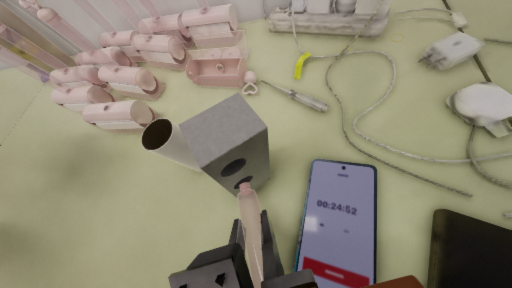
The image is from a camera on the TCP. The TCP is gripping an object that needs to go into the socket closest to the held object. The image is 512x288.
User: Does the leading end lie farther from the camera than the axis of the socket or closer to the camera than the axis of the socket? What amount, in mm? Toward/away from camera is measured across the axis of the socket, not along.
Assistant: Hard to tell from this view: probably between 6 mm closer and 9 mm farther. A closer look or another angle would help.

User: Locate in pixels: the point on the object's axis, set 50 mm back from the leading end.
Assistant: (255, 236)

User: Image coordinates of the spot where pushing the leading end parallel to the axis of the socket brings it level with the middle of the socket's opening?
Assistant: (243, 182)

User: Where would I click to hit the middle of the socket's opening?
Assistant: (243, 182)

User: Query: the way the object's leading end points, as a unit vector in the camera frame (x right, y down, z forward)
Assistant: [-0.24, -0.80, 0.54]

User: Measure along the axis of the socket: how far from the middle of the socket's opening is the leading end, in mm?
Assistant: 3 mm

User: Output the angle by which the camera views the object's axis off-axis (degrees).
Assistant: 70°

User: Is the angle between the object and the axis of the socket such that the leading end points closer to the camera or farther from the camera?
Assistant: Farther

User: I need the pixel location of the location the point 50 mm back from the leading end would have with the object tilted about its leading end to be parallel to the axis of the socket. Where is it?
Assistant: (271, 229)

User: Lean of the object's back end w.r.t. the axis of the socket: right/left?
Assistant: Left
